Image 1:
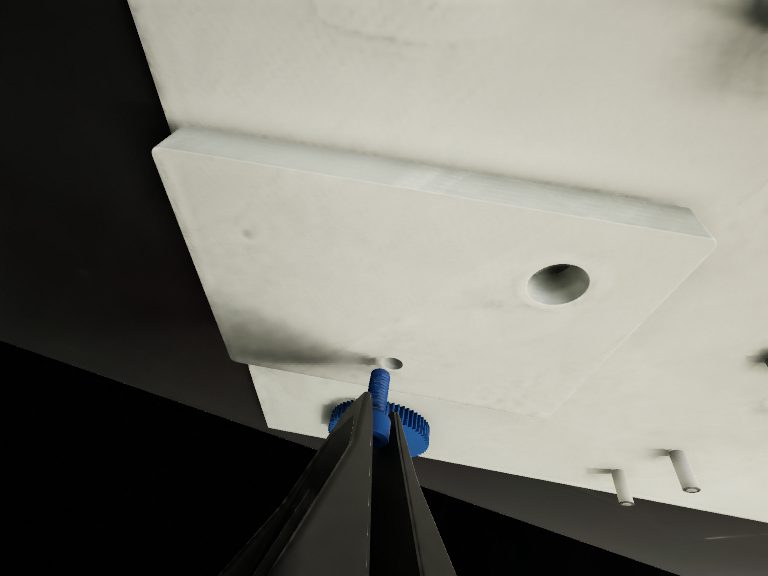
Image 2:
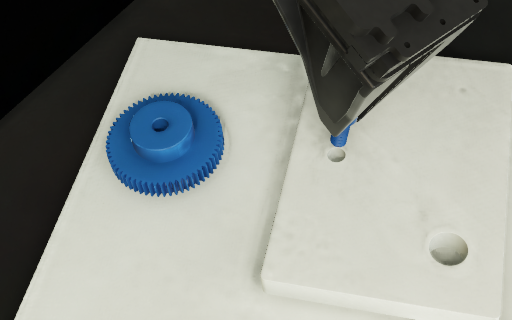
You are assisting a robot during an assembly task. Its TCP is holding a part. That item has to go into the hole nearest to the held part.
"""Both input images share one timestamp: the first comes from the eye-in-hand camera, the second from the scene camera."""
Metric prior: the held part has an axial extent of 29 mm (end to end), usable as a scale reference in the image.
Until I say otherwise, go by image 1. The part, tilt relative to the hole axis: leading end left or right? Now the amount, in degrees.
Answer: left, 1°

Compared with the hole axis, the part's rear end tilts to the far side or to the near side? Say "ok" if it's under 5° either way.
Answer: near side

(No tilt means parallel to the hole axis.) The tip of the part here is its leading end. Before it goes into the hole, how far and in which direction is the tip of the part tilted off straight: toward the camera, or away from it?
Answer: 8° away from the camera
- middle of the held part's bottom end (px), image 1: (380, 374)
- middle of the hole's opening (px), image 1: (392, 363)
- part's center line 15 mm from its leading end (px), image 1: (375, 406)
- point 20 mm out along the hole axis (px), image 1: (385, 408)
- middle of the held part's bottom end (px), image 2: (338, 141)
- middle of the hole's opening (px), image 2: (336, 154)
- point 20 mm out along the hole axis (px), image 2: (336, 130)
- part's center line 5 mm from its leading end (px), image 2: (339, 135)
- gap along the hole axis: 6 mm
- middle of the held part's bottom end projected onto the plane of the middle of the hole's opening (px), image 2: (338, 148)
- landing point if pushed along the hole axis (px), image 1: (382, 362)
